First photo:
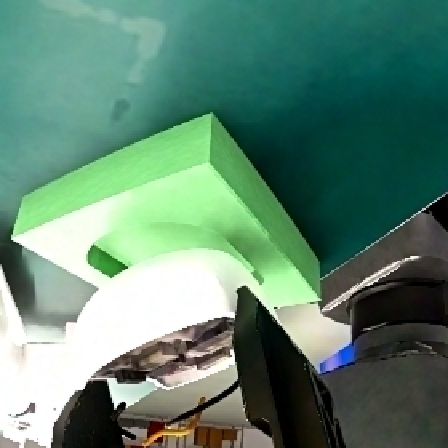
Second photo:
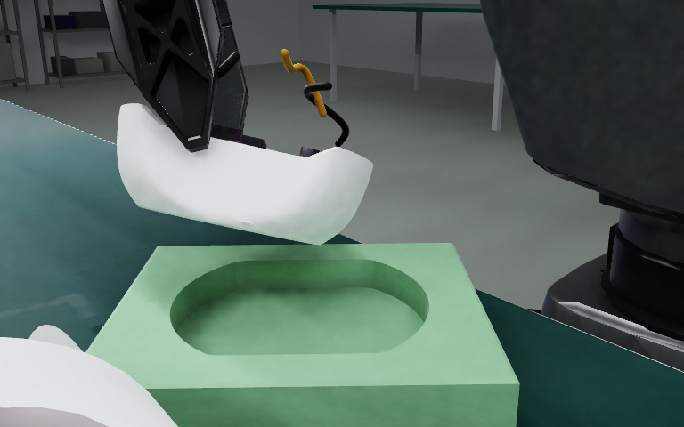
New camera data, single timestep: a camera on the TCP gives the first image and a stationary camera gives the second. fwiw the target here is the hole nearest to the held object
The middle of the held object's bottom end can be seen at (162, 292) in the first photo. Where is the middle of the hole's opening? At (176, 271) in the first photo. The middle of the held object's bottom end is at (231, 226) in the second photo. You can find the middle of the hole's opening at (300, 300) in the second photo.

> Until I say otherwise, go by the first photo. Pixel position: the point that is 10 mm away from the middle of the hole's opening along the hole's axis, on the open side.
(174, 291)

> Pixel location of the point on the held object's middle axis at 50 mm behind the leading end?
(207, 416)

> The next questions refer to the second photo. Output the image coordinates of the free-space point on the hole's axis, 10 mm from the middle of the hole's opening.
(300, 271)

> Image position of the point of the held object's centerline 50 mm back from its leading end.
(264, 76)

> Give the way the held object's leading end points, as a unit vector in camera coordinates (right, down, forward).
[-0.21, 0.98, -0.04]

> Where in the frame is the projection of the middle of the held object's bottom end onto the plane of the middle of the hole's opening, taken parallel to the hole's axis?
(234, 286)

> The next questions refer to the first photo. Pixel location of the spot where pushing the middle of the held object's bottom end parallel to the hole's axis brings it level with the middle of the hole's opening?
(167, 243)

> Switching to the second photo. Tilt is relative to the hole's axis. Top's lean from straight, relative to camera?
19° away from the camera.

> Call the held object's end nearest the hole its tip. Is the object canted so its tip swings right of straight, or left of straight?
Left

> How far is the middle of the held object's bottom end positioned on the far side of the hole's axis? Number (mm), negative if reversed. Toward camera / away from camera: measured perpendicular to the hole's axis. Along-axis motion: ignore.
13.4

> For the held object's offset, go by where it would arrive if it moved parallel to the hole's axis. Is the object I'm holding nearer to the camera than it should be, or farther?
It's farther than it should be.

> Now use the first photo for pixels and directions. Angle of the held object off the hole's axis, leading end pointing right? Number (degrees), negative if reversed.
-24

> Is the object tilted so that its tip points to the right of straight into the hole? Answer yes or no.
no
